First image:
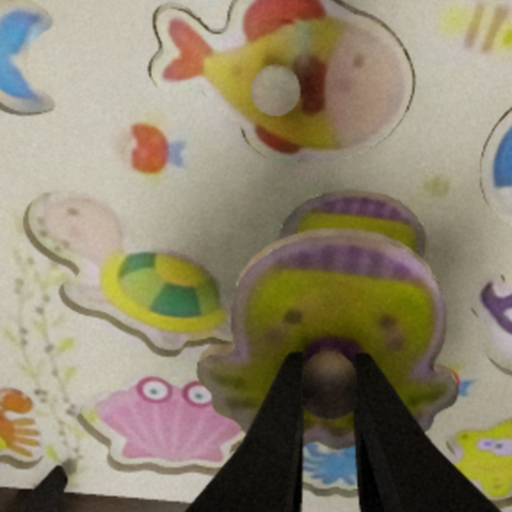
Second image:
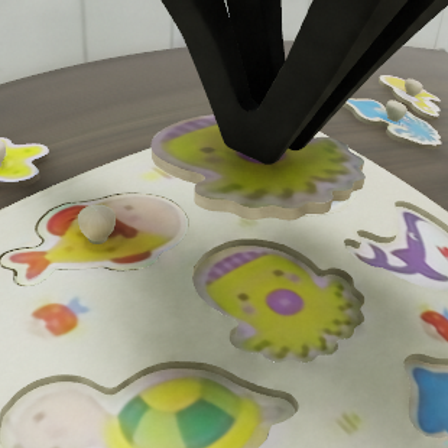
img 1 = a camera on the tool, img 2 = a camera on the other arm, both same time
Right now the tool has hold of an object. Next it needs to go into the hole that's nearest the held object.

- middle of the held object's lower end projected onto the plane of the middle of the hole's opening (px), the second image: (235, 285)
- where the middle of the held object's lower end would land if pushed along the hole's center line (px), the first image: (322, 241)
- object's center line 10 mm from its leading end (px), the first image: (333, 381)
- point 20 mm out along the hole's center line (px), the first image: (354, 317)
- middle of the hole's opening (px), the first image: (347, 276)
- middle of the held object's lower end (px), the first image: (331, 349)

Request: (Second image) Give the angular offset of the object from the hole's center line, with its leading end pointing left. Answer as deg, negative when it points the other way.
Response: -4.3

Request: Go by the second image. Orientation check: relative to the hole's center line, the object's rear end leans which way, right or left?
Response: left

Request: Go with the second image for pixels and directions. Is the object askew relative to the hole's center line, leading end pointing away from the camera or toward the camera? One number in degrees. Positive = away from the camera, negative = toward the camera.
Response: -0.9
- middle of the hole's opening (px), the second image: (282, 295)
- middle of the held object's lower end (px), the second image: (259, 164)
